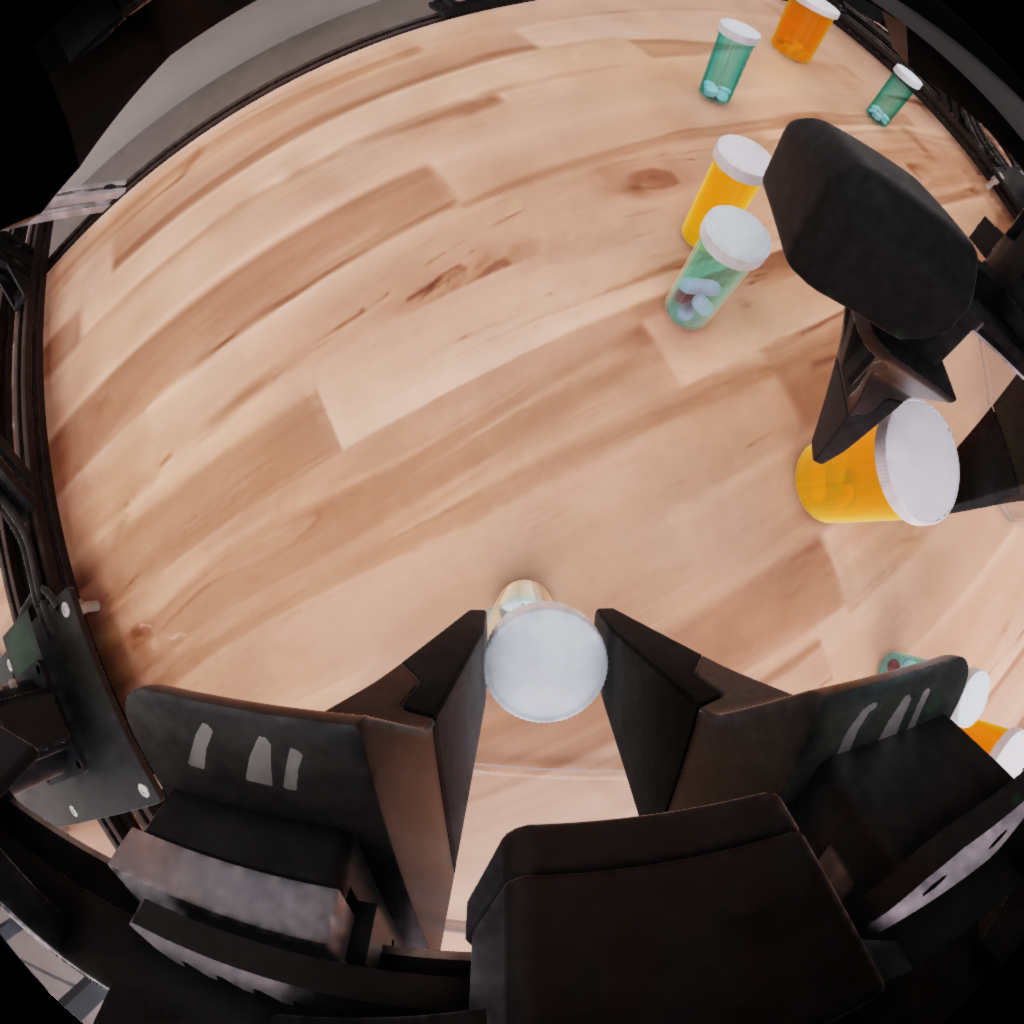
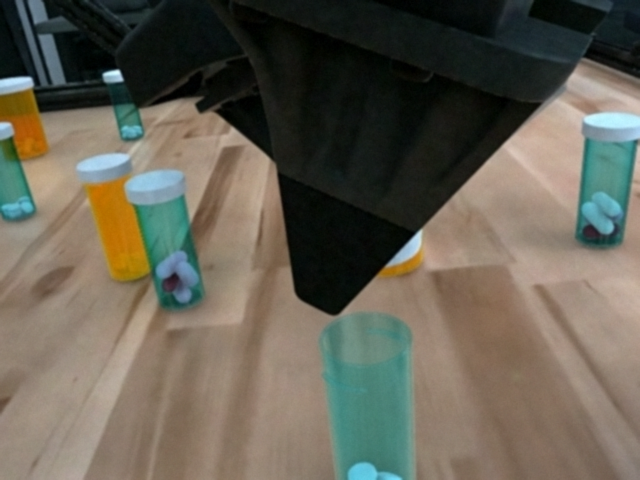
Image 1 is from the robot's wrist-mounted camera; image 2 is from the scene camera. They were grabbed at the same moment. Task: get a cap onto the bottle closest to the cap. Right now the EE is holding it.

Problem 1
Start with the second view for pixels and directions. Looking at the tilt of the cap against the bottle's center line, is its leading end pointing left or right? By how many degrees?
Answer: 5° left
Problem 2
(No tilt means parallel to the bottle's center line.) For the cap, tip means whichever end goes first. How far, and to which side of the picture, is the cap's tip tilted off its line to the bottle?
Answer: 5° to the left
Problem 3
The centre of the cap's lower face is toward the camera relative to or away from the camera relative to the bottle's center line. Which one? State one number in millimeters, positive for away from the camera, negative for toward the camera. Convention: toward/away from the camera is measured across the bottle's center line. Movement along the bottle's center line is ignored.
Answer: 4.4
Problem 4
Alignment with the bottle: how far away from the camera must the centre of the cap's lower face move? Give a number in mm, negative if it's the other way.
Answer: -4.4
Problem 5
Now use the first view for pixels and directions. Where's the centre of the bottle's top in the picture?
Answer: [524, 638]
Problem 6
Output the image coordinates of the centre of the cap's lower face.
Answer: [544, 658]
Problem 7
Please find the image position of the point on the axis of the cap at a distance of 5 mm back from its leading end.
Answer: [545, 665]
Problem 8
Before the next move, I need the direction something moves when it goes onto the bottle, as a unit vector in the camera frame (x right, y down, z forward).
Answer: [0.03, 0.06, 1.00]
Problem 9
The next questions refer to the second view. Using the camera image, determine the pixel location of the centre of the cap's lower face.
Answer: [363, 241]
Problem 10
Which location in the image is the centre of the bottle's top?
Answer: [365, 337]
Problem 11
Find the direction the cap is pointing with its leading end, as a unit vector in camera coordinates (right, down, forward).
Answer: [0.01, 0.89, 0.46]
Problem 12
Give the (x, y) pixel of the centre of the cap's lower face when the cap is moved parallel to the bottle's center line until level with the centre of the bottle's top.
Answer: [369, 326]
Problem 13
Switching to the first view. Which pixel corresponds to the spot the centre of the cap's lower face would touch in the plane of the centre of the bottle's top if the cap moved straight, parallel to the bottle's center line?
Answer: [540, 636]
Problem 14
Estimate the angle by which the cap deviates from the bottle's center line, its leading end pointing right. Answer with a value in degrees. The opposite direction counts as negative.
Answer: -1
